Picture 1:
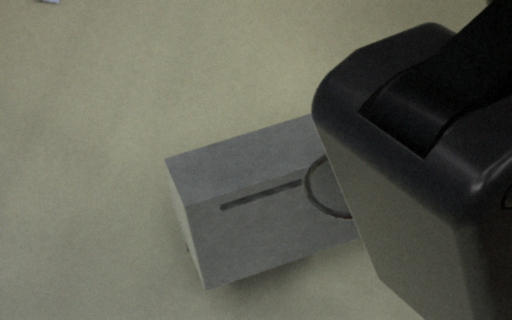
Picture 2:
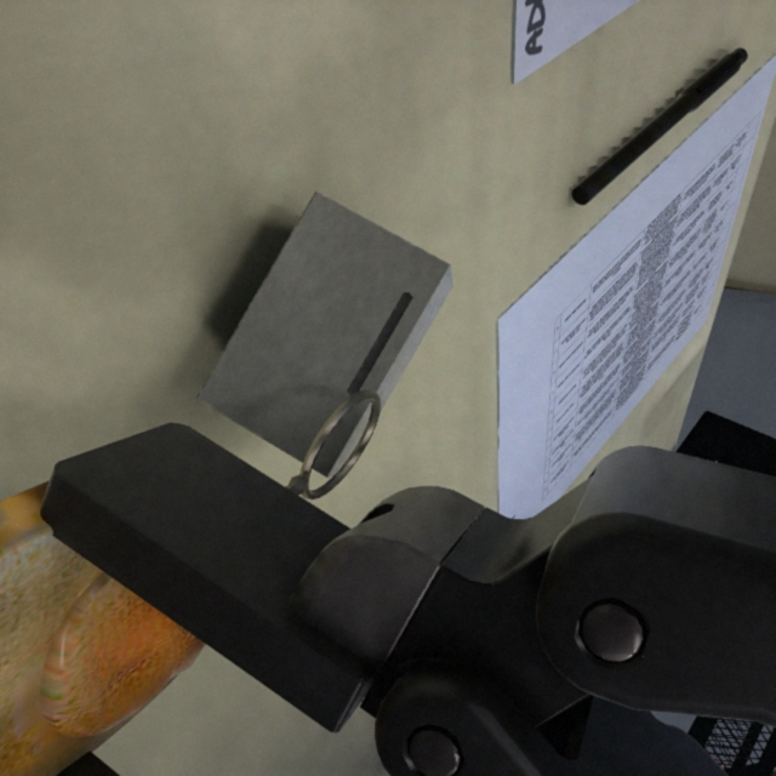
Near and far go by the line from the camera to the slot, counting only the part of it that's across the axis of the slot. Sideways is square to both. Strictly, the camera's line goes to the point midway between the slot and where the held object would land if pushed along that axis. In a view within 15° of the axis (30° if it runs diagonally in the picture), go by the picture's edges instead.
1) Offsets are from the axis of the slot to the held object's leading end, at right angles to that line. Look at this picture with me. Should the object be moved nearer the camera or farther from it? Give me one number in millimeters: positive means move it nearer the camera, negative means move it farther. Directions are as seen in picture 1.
-2.2 mm

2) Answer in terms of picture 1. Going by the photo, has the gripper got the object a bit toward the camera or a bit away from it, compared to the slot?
A bit toward the camera, 2.2 mm.

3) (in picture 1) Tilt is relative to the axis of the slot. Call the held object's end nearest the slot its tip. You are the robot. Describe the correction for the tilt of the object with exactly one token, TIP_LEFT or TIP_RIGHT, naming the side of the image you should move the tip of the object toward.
TIP_RIGHT

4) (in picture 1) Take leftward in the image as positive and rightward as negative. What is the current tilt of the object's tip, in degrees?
18°

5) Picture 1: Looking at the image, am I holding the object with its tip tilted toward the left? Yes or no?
Yes

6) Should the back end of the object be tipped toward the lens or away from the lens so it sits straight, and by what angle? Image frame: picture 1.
Toward the lens, 18°

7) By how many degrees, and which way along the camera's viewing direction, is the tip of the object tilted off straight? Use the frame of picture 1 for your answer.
18° toward the camera

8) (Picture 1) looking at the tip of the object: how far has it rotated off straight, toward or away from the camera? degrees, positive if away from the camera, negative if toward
-18°

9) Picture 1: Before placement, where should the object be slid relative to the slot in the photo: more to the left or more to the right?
It should be slid more to the left.

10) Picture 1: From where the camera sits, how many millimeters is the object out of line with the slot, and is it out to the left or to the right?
19.0 mm, to the right
